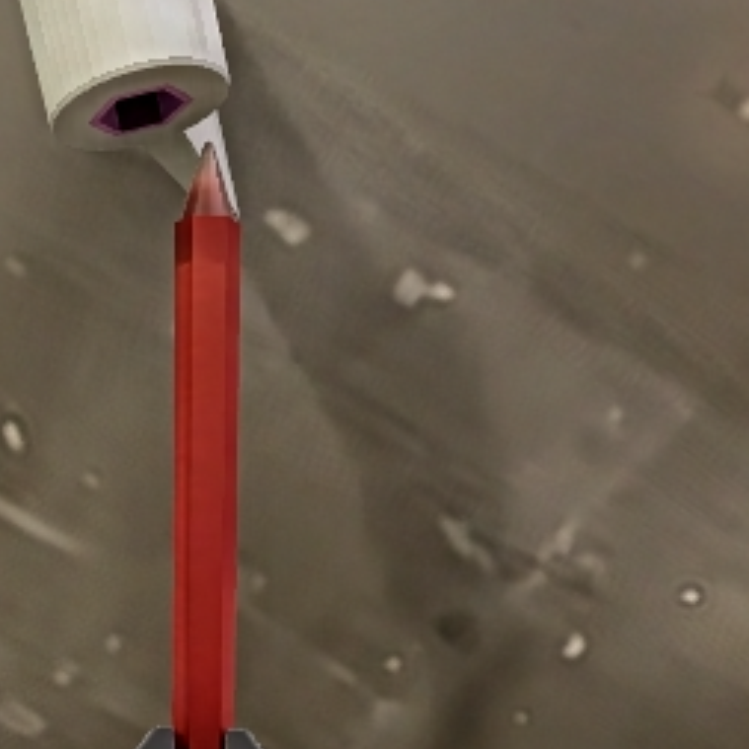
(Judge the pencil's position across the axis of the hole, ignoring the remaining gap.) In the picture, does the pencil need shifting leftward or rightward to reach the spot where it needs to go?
It needs shifting leftward.
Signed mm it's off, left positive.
-7.2 mm
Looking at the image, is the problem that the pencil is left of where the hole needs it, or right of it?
It's right of it.
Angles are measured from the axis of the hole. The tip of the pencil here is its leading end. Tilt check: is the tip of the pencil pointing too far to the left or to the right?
right
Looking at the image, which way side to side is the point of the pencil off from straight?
Right
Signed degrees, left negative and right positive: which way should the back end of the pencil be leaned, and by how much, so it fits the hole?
+13.3°
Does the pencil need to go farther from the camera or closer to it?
Closer to the camera, by 7.1 mm.
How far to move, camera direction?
7.1 mm toward the camera.
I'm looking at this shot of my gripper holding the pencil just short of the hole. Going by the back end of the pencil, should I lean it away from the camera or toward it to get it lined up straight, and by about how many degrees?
Away from the camera, 2.2°
